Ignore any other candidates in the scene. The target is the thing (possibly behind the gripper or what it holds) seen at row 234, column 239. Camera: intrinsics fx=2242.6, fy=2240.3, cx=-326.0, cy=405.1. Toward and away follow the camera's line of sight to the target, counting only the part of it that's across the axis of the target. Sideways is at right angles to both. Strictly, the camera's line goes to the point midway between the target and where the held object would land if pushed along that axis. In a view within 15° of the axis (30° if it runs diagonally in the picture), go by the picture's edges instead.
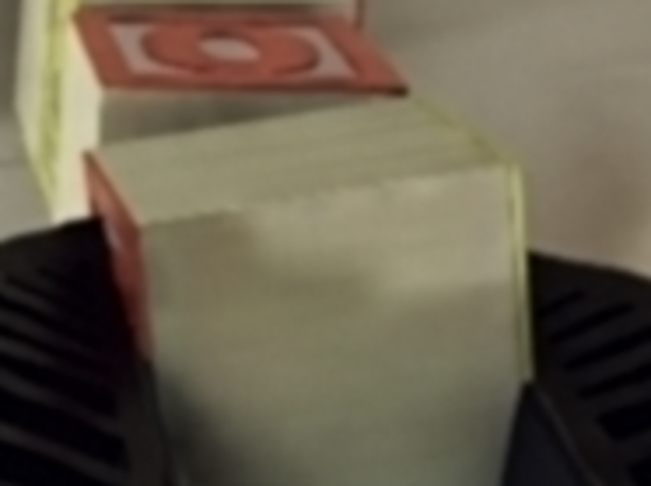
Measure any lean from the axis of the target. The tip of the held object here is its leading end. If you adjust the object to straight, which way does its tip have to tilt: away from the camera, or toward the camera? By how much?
Toward the camera, 4 degrees

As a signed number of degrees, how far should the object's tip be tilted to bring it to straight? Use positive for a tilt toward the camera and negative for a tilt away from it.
+4°
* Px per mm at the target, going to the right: 10.7
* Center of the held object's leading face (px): (262, 275)
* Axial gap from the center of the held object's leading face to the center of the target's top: 11.8 mm

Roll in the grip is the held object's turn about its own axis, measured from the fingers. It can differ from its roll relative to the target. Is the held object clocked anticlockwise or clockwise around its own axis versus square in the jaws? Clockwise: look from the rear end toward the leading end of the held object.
Anticlockwise
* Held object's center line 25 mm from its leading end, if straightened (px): (318, 378)
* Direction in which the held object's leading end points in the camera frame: [0.04, -0.31, 0.95]

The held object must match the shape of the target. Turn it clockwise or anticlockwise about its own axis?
Clockwise

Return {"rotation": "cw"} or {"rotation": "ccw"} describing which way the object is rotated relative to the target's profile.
{"rotation": "ccw"}
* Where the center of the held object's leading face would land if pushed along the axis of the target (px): (240, 233)
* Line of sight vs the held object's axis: 19°

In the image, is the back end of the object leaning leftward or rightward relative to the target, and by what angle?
Rightward, 3°

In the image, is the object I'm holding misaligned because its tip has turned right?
No
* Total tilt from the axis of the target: 5°
